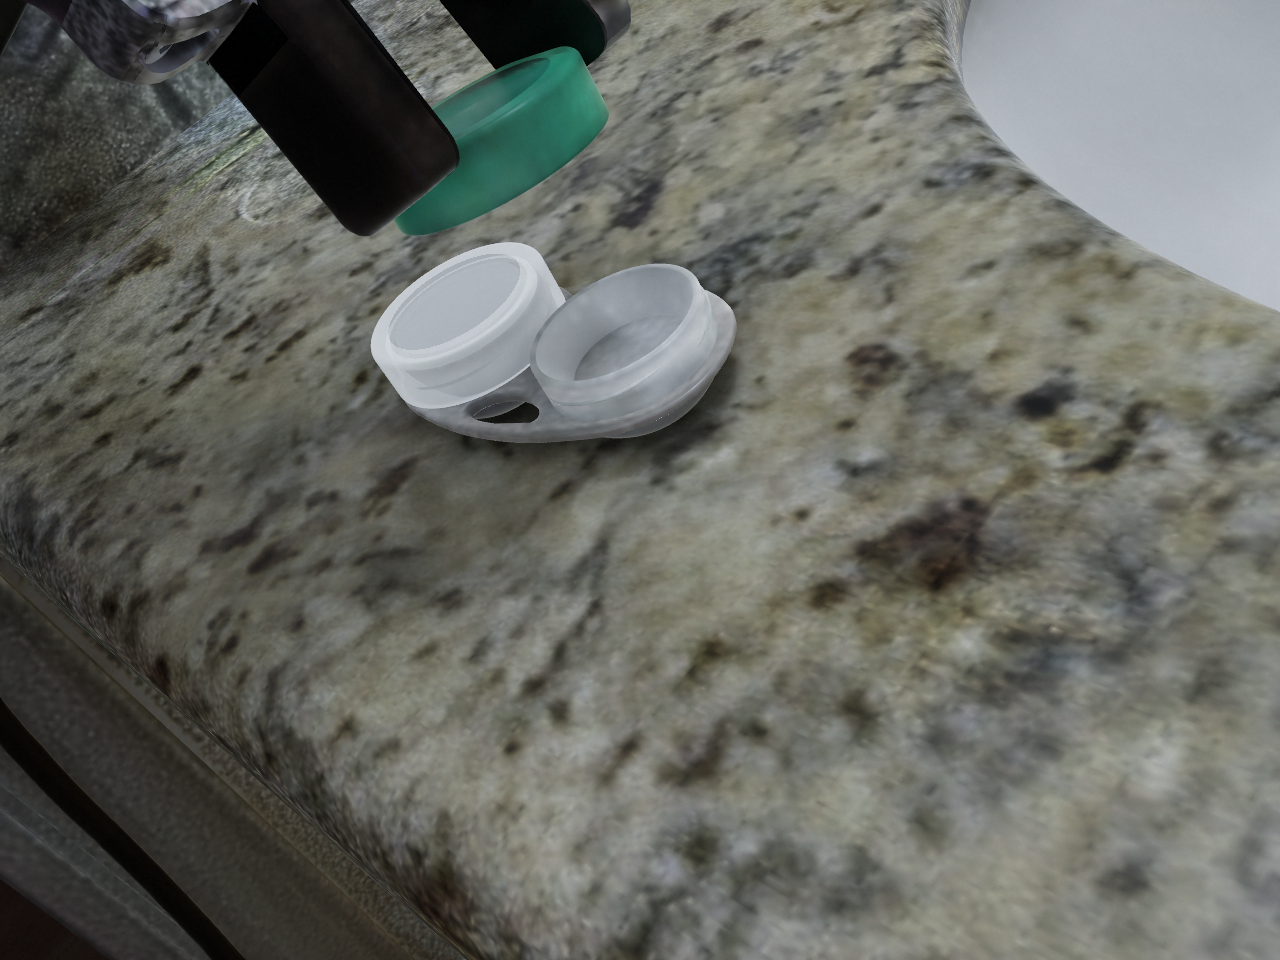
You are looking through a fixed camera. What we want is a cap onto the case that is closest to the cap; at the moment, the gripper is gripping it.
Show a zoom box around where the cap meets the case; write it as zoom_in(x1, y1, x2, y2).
zoom_in(260, 0, 780, 520)
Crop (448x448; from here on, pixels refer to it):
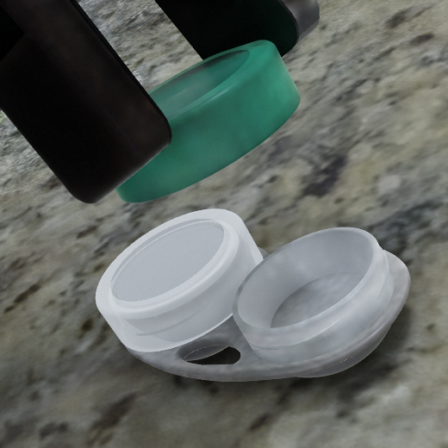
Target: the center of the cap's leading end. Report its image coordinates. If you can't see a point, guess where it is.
[210, 146]
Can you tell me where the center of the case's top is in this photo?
[303, 277]
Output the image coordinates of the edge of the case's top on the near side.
[325, 314]
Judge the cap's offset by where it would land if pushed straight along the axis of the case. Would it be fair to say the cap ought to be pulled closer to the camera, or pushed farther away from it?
pushed
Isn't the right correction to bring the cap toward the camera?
No
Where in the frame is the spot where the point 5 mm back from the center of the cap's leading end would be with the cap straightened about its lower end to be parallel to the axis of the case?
[194, 118]
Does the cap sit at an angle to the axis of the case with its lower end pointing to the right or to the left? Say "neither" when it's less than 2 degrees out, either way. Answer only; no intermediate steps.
neither
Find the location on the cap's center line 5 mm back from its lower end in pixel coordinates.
[193, 116]
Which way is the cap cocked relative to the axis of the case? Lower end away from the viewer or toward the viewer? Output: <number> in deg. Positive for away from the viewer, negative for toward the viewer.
-8
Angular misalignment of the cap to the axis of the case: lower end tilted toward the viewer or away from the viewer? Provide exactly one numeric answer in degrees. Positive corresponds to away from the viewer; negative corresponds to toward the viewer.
-8
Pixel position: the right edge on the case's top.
[375, 236]
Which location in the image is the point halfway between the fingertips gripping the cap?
[211, 109]
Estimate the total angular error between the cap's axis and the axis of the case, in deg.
8 degrees
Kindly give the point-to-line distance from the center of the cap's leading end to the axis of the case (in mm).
3.0 mm
